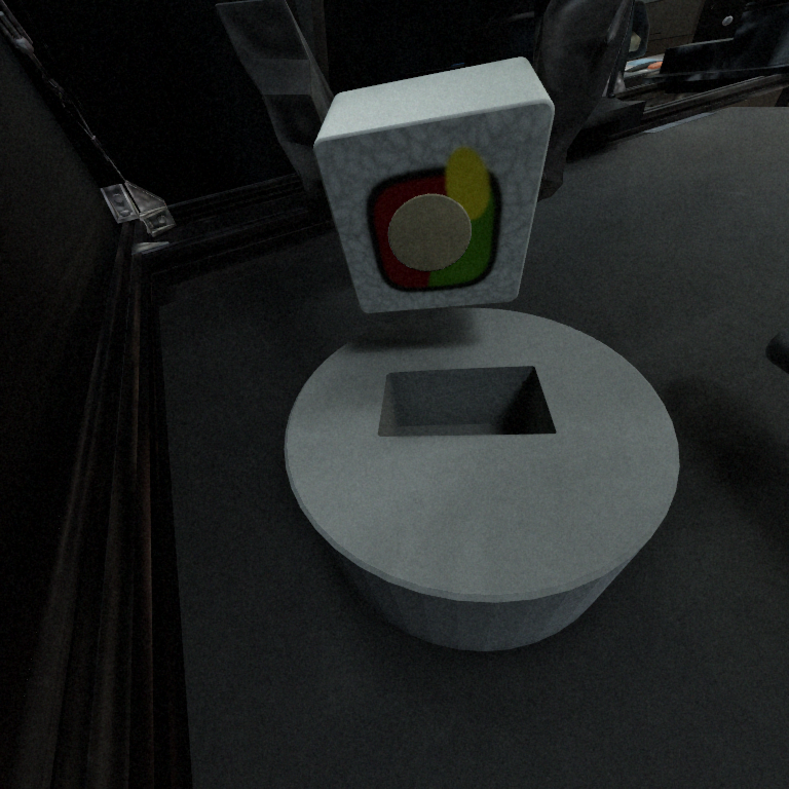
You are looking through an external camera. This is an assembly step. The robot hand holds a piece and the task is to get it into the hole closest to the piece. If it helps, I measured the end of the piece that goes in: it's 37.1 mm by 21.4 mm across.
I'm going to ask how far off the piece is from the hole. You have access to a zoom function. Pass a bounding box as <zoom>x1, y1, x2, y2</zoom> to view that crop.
<zoom>210, 50, 690, 530</zoom>
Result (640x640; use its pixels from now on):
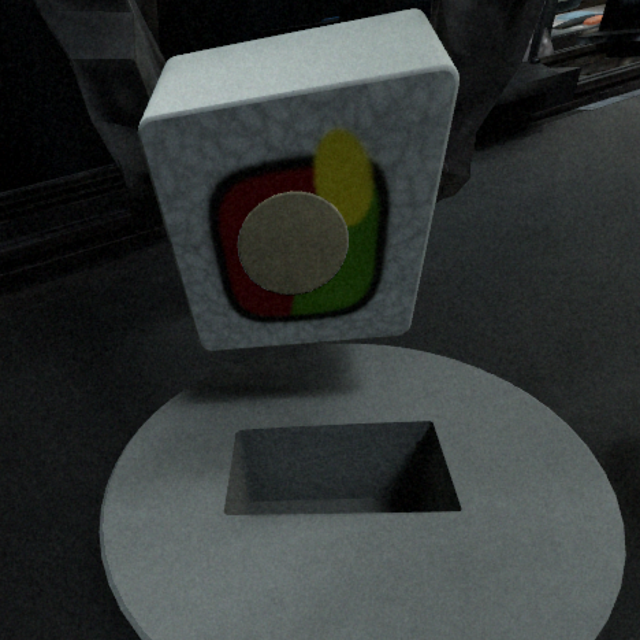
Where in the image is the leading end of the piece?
[300, 308]
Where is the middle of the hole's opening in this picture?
[334, 464]
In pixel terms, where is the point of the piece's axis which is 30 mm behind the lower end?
[289, 126]
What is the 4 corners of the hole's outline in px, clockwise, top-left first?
[236, 429], [432, 420], [462, 511], [223, 515]
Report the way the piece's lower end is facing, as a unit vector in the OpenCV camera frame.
[0.15, 0.56, 0.82]
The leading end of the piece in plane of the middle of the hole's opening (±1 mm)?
no
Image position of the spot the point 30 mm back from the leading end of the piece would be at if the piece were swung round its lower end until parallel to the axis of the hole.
[291, 113]
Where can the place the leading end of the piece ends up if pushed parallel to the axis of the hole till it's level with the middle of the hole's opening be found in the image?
[305, 389]
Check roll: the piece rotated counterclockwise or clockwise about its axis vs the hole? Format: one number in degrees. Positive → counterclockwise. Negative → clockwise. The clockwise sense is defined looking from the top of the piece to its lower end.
0
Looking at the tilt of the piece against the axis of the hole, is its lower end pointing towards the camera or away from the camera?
away
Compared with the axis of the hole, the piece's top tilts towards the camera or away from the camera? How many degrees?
towards, 12°
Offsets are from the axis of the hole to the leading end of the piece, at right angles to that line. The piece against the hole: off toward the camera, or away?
away
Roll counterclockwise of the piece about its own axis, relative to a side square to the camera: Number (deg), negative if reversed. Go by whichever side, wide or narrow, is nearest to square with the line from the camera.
-2
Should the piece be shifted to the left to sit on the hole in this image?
No
